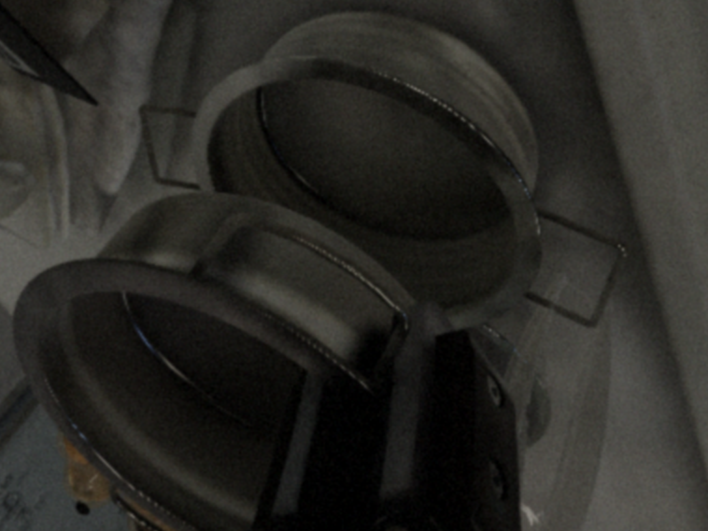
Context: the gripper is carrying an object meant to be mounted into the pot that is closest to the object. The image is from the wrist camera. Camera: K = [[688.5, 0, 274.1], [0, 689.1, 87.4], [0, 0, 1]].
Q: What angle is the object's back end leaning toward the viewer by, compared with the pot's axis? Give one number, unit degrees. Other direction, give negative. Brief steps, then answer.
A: Leading end at [270, 330]
30 mm back along its center line: [210, 446]
If it were straight, that would be at [207, 451]
The difference has a component of 5.1 px toward the viewer
At about 1.71 px/mm, that's 5.1 / 1.71 = 3.0 mm
Its back end leans asin(3.0 / 30) = 6° that way, so its leading end points away from the viewer
Final answer: 6

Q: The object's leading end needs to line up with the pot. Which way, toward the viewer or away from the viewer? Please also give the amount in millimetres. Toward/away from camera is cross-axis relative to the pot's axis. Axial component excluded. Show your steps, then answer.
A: Leading end at [270, 330], pot at [348, 212]
Gap along the axis ≈ 38.9 mm
Pushed straight in, it lands at [331, 213]
Its miss has a component of 9.2 px away from the viewer
Scale that way ≈ 2.29 px/mm
Offset = 9.2 / 2.29 = 4.0 mm
Final answer: toward, 4.0 mm

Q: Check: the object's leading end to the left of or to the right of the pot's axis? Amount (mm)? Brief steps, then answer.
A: Leading end at [270, 330], pot at [348, 212]
Gap along the axis ≈ 38.9 mm
Pushed straight in, it lands at [331, 213]
Its miss has a component of 14.6 px to the left
Scale that way ≈ 3.73 px/mm
Offset = 14.6 / 3.73 = 3.9 mm
Final answer: left, 3.9 mm
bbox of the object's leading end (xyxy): [118, 188, 451, 450]
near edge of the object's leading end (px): [324, 220]
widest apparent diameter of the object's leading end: 367 px
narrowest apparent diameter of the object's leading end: 210 px
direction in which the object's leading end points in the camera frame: [0.40, -0.51, 0.76]
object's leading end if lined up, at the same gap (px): [288, 331]
